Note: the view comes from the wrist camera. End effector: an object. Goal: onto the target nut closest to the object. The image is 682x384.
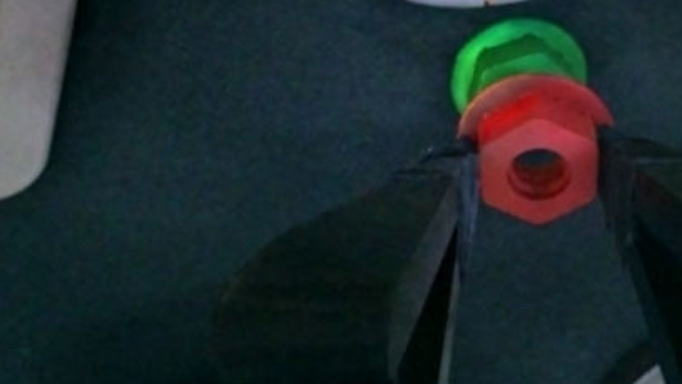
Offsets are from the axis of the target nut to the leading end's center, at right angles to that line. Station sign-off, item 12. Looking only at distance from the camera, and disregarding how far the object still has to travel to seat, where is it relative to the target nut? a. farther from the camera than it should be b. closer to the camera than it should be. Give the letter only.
a
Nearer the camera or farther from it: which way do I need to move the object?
Nearer the camera.
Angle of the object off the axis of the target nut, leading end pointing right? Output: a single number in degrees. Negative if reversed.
6.9
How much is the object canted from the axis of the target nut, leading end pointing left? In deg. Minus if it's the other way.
-6.9
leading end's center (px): [535, 139]
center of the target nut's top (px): [526, 105]
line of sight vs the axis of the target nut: 30.9 deg
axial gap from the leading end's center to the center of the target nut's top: 12.0 mm
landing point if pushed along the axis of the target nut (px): [526, 112]
